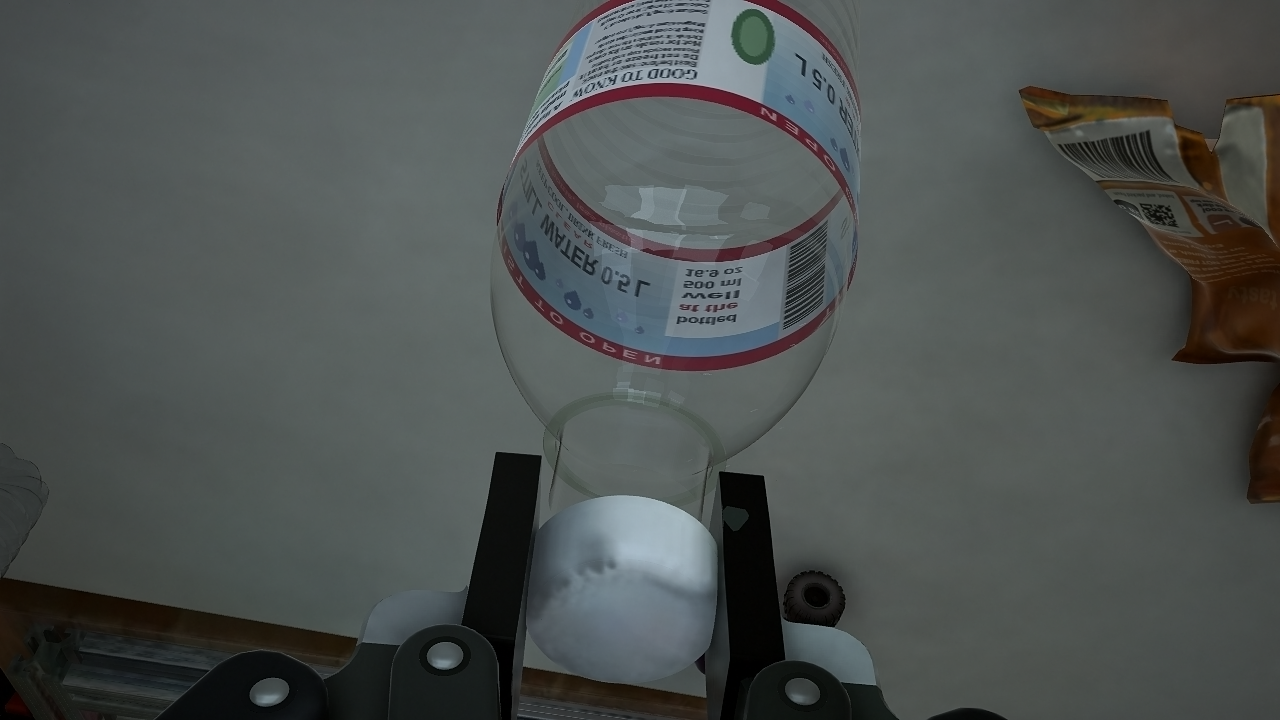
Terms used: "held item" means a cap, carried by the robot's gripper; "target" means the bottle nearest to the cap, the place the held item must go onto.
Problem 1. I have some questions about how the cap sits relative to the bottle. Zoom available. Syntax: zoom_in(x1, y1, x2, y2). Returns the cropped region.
zoom_in(480, 380, 790, 690)
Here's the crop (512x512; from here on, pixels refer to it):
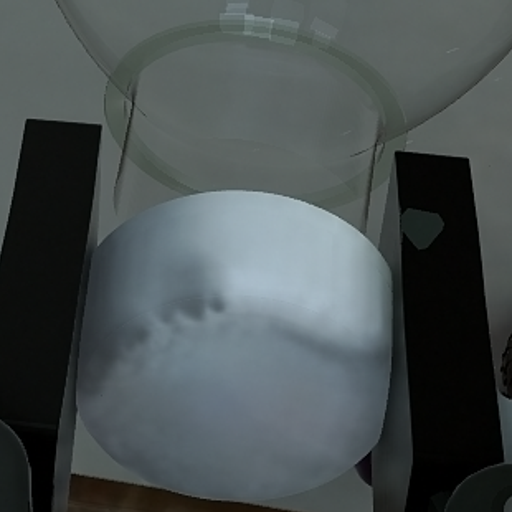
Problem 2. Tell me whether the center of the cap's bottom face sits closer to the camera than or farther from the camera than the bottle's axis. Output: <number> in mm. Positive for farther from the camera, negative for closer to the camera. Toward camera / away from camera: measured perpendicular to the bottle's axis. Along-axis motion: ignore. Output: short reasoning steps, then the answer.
Leading end at [238, 303], bottle at [239, 216]
Gap along the axis ≈ 4.3 mm
Pushed straight on, it lands at [244, 263]
Its miss has a component of 45.5 px farther from the camera
Scale that way ≈ 6.34 px/mm
Offset = 45.5 / 6.34 = 7.2 mm
So: +7.2
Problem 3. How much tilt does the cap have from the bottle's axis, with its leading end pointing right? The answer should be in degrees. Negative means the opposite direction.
-5
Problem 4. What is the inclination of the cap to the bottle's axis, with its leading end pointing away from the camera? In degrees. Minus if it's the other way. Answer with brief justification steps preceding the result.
Leading end at [238, 303]
10 mm back along its center line: [235, 391]
If it were straight, that would be at [222, 403]
The difference has a component of 11.8 px closer to the camera
At about 5.91 px/mm, that's 11.8 / 5.91 = 2.0 mm
Its tail end leans asin(2.0 / 10) = 12° that way, so its leading end points farther from the camera
So: +12
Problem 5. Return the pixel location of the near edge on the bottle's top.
[251, 139]
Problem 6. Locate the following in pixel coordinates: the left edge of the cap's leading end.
[78, 288]
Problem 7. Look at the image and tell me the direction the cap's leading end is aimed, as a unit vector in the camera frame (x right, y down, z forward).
[0.01, -0.60, 0.80]
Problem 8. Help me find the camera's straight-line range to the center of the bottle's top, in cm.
16.7 cm
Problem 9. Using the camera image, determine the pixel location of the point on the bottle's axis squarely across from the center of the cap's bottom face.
[232, 257]
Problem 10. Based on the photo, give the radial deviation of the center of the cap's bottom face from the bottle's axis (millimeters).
7.3
